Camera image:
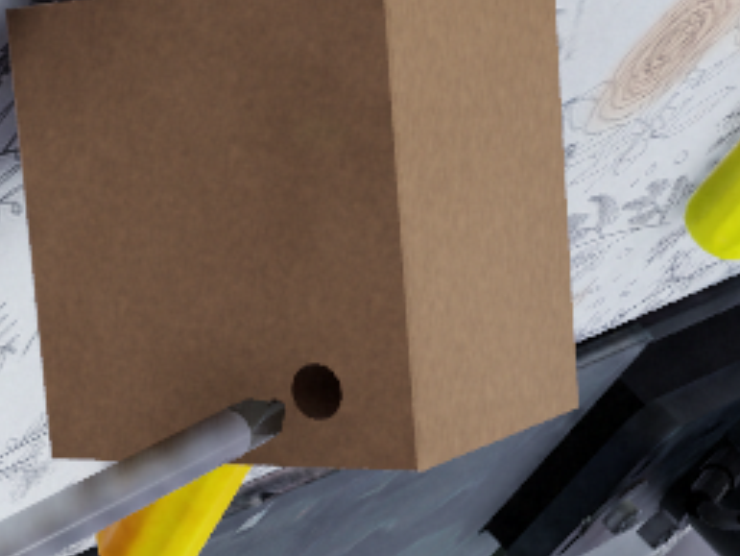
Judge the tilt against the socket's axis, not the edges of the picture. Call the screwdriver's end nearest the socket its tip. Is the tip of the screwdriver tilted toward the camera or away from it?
away
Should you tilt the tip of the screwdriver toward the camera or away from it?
toward
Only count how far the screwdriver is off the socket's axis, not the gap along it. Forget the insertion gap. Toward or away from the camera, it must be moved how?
Away from the camera
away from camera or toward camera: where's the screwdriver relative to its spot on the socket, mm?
toward camera, 1.9 mm
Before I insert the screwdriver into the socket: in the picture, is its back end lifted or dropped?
Dropped
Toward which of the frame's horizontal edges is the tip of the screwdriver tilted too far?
Toward the top edge
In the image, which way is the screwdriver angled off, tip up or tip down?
Tip up
